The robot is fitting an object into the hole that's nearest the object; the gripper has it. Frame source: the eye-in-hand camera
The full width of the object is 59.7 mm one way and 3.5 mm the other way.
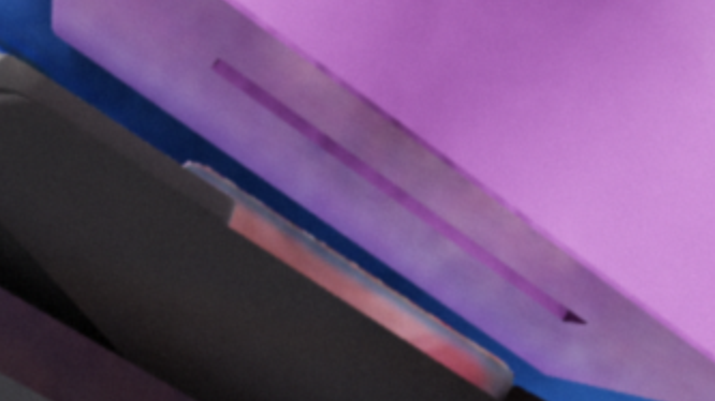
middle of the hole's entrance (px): (405, 200)
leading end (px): (361, 269)
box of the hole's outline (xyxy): [210, 57, 589, 324]
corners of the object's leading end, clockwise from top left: (189, 158), (193, 157), (517, 371), (507, 368)
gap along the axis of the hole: 10.6 mm
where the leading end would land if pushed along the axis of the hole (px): (399, 210)
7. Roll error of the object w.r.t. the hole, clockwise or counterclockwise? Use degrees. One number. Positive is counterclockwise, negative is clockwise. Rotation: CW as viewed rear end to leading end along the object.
-2
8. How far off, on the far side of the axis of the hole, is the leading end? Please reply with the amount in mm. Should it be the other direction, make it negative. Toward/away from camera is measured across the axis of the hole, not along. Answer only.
+7.7
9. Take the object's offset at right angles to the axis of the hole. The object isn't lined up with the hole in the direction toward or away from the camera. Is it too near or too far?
Too far
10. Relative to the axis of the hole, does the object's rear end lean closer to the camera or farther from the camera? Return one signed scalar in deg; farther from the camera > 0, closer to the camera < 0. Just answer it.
+1
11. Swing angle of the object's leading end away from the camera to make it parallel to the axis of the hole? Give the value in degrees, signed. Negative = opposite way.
+1
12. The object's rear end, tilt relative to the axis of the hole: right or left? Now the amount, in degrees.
1° right
